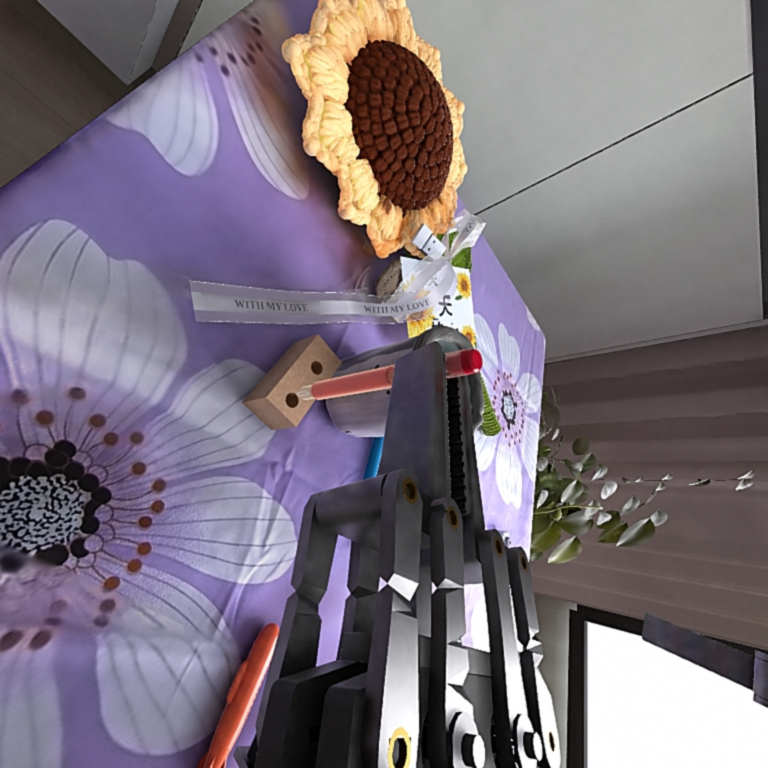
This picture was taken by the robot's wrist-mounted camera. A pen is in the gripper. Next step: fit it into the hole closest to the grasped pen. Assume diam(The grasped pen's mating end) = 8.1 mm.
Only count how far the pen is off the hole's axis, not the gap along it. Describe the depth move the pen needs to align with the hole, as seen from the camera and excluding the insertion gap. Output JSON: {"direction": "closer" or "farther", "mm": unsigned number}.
{"direction": "closer", "mm": 1.7}
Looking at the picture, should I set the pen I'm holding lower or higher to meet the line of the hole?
lower
